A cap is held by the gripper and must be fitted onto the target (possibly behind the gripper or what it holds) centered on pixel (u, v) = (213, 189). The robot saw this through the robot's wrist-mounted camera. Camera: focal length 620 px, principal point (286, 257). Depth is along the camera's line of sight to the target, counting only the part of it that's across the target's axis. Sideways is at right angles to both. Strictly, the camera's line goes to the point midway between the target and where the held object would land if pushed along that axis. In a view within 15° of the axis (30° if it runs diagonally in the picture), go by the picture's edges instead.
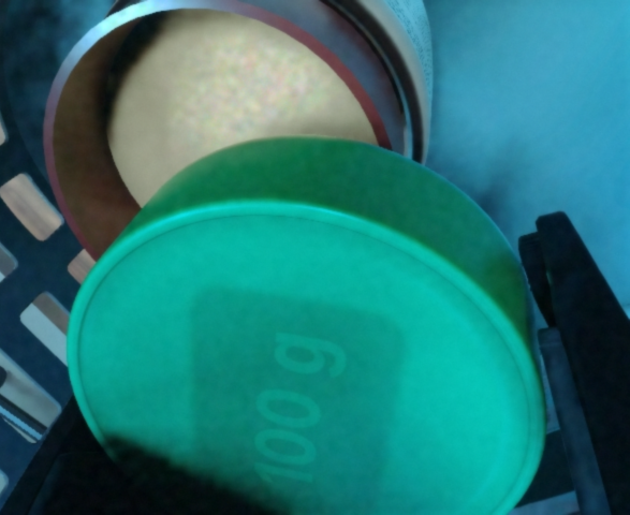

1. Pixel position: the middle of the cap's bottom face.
(314, 331)
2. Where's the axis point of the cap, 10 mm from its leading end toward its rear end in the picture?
(302, 371)
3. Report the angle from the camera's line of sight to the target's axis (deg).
33 degrees
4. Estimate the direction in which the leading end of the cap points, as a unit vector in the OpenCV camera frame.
[0.22, -0.50, 0.83]
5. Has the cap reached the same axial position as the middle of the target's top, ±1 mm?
no
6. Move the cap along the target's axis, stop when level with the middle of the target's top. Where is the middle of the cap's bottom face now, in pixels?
(322, 303)
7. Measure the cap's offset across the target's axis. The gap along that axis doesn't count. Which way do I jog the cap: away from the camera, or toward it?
toward
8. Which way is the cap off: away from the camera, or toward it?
away
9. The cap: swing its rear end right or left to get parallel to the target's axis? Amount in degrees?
right, 1 degree
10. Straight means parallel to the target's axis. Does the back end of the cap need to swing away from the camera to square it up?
Yes
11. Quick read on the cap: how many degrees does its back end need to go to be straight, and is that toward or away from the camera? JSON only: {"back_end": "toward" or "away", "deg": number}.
{"back_end": "away", "deg": 2}
